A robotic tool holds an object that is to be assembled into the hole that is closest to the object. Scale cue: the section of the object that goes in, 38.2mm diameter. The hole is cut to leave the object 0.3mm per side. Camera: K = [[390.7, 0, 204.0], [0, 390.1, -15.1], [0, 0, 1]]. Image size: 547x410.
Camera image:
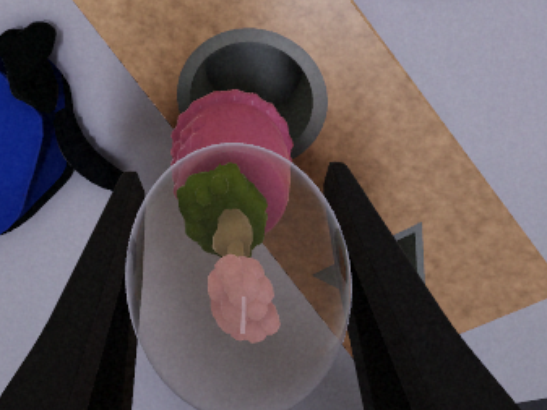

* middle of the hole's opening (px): [250, 100]
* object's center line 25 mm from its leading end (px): [233, 198]
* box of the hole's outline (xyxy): [190, 42, 312, 155]
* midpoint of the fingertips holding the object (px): [231, 178]
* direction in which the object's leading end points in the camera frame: [0.04, -0.17, 0.99]
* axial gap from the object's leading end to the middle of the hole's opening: 4.1 mm
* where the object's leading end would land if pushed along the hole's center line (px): [232, 135]
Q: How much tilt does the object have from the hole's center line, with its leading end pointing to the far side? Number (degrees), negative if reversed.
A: 1
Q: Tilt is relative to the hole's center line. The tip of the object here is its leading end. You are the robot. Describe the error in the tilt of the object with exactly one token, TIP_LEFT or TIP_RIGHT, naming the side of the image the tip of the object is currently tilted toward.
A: TIP_LEFT
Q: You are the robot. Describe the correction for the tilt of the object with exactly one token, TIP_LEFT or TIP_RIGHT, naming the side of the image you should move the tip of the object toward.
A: TIP_RIGHT
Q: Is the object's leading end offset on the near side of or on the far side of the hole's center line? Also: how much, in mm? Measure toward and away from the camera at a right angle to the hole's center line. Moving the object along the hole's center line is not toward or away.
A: 13.4 mm to the far side
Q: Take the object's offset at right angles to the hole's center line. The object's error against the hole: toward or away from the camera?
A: Away
